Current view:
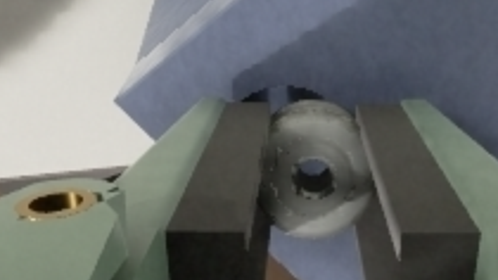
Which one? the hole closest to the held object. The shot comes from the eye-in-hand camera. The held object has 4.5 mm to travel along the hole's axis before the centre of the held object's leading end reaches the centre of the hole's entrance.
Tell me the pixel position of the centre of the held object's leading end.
(312,159)
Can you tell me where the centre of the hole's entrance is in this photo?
(285,149)
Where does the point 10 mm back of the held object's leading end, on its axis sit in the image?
(313,174)
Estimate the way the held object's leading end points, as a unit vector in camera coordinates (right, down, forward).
[0.01, -0.33, 0.94]
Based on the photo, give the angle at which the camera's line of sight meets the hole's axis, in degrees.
28.0 degrees
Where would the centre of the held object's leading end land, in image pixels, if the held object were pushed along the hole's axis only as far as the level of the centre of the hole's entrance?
(311,147)
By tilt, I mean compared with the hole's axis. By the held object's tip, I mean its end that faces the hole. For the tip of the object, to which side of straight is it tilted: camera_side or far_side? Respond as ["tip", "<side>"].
["tip", "far_side"]
